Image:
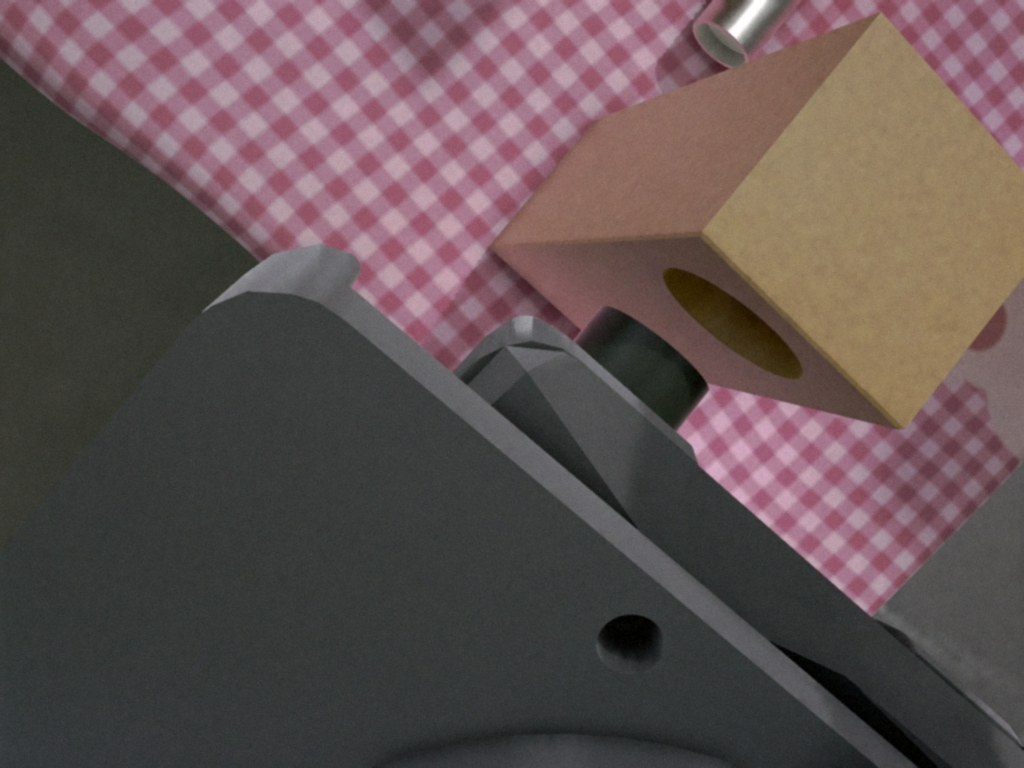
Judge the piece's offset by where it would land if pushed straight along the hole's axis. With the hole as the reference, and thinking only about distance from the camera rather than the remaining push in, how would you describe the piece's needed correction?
Closer to the camera
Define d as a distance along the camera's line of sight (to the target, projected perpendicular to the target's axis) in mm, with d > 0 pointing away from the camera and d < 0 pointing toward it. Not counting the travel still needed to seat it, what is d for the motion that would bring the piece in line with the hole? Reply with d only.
-1.9
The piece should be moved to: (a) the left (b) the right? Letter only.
b
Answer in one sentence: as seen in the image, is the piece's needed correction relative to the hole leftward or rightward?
Its needed correction is rightward.
